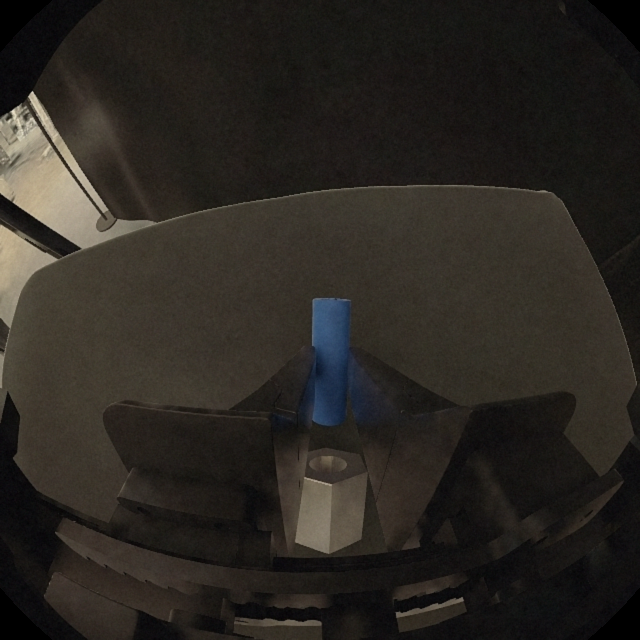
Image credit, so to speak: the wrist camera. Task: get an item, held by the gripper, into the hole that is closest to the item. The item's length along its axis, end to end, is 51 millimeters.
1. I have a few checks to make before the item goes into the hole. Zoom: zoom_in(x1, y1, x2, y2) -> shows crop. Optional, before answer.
zoom_in(210, 230, 460, 480)
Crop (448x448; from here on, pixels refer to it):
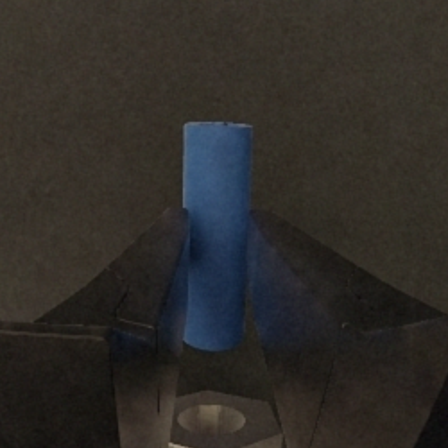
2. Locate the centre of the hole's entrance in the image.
[211, 419]
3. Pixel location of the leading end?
[213, 340]
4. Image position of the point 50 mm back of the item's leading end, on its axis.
[218, 126]
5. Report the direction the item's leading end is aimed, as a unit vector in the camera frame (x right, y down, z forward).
[-0.02, 0.99, 0.15]
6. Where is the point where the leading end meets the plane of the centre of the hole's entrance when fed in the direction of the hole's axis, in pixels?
[211, 417]
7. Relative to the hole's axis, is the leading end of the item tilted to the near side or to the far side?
far side
